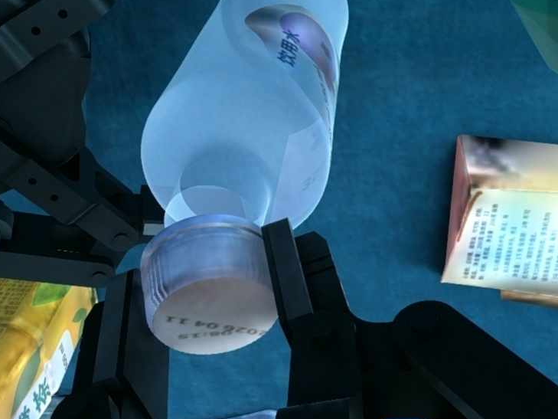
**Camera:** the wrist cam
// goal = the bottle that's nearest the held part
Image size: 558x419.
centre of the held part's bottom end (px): (207, 260)
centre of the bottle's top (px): (212, 227)
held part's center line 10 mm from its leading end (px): (212, 291)
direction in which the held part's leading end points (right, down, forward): [-0.20, -0.71, 0.68]
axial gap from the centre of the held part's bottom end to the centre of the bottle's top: 9 mm
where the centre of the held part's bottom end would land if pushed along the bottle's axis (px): (214, 240)
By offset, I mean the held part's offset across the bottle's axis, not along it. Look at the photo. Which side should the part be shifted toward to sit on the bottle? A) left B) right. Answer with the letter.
A
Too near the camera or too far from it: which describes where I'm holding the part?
Too far from it.
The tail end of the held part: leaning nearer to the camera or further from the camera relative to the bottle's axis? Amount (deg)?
7° further
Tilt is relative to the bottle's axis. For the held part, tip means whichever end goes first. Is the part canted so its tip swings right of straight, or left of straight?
Left
